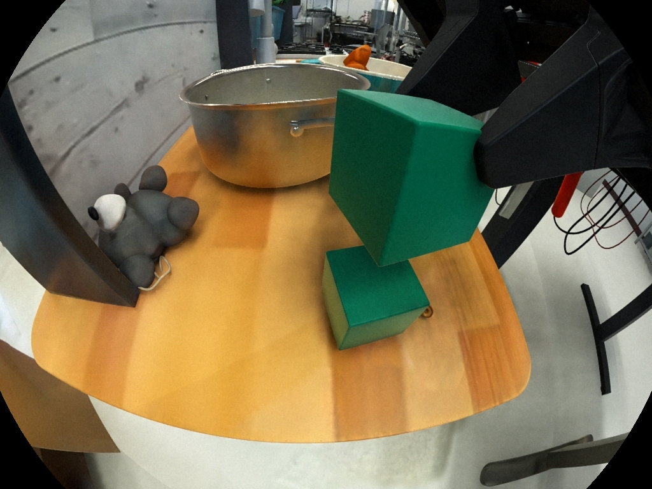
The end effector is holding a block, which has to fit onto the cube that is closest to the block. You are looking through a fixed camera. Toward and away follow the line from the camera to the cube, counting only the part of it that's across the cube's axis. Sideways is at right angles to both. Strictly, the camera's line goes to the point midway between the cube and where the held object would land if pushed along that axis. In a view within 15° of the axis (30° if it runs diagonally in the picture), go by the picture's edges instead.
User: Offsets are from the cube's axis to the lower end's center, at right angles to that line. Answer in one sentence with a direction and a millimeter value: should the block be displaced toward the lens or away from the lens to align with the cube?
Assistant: It should be displaced 1.9 mm toward the lens.
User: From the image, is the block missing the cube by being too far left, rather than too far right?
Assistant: Yes
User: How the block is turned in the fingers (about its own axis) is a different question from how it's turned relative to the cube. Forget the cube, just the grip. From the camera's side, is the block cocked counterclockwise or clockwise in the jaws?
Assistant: counterclockwise
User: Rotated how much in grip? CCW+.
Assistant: +4.7°
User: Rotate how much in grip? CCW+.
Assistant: -4.7°
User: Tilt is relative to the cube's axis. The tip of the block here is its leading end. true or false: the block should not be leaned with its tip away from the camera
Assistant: false
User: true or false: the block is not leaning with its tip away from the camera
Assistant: true
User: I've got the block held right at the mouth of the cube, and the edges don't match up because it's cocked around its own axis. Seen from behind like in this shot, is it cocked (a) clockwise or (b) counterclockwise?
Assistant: b
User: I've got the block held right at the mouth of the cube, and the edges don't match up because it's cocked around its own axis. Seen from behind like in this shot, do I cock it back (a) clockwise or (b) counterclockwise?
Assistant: a
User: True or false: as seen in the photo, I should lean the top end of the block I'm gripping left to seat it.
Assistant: False
